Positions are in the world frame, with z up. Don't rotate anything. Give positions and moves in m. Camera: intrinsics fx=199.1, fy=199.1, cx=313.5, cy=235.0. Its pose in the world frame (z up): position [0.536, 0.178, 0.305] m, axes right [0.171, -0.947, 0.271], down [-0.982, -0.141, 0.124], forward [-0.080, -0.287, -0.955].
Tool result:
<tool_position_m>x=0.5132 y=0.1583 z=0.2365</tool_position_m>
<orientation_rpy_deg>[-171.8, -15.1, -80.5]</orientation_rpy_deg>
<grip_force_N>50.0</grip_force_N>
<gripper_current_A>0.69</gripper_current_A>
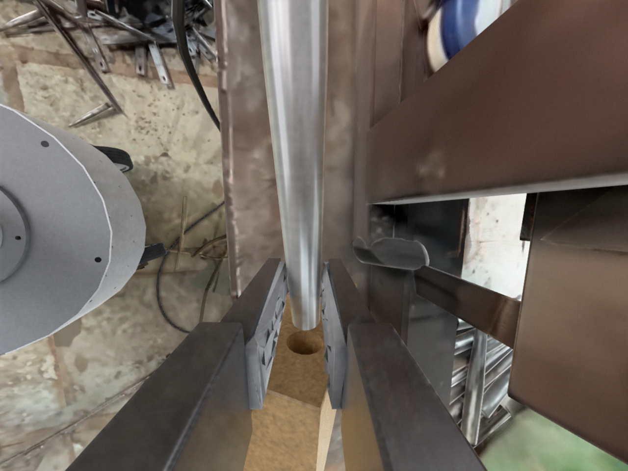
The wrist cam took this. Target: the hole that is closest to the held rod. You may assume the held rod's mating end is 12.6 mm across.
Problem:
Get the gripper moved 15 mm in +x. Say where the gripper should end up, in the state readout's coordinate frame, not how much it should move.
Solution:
x=0.5282 y=0.1583 z=0.2365

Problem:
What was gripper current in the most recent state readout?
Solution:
0.69 A

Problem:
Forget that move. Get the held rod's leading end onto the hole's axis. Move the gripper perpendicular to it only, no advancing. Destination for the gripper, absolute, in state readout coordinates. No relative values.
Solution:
x=0.5132 y=0.1582 z=0.2360
